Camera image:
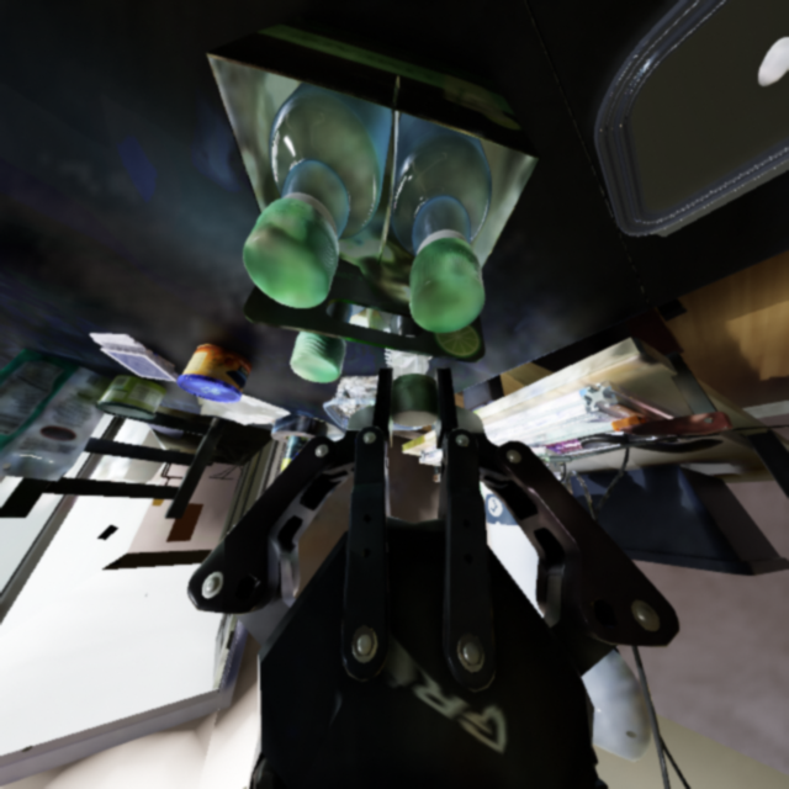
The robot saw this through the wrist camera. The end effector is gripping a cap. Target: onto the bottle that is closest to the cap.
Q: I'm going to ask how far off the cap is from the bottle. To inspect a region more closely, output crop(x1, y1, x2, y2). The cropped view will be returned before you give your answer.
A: crop(350, 320, 480, 450)
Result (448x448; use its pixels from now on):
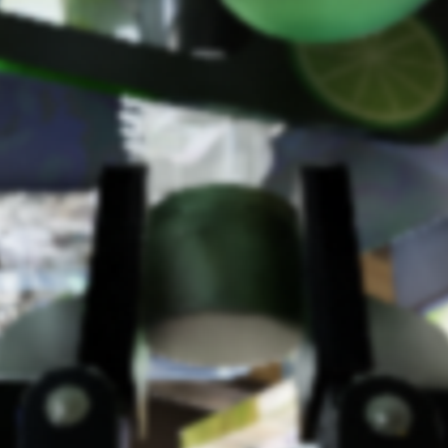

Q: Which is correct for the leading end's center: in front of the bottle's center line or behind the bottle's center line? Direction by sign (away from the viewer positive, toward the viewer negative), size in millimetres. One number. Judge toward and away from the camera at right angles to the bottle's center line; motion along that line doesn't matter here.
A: -1.7
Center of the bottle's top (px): (199,214)
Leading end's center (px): (222,224)
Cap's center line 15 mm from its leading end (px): (222,311)
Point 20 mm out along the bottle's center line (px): (196,327)
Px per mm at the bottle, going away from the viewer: 3.1
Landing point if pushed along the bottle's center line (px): (223,208)
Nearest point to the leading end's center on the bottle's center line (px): (199,230)
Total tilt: 0 degrees
